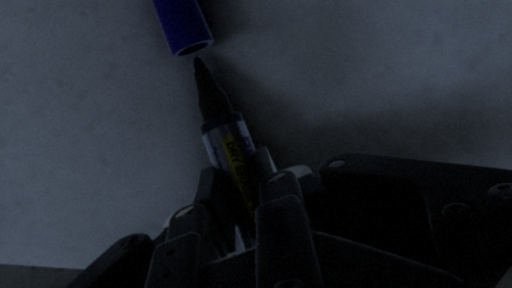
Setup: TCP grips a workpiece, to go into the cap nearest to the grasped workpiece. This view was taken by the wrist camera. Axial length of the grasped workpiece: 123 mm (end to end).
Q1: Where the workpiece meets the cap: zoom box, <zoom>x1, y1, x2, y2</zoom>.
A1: <zoom>150, 10, 260, 120</zoom>
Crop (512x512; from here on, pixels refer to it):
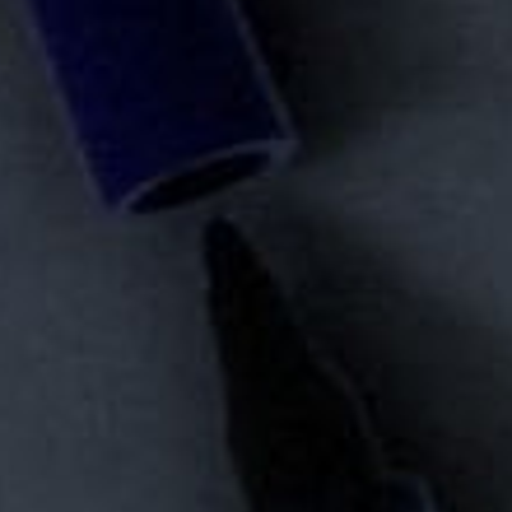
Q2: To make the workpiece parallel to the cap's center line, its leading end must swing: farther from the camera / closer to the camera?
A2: Closer
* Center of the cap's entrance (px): [201, 181]
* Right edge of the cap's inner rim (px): [272, 153]
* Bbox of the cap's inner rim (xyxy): [129, 149, 271, 212]
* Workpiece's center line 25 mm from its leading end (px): [306, 464]
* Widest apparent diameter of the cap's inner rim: 152 px
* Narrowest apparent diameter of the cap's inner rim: 32 px
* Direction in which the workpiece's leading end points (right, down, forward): [-0.36, -0.92, 0.17]
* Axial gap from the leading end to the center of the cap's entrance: 2.6 mm
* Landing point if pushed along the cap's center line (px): [203, 192]
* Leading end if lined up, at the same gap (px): [212, 209]
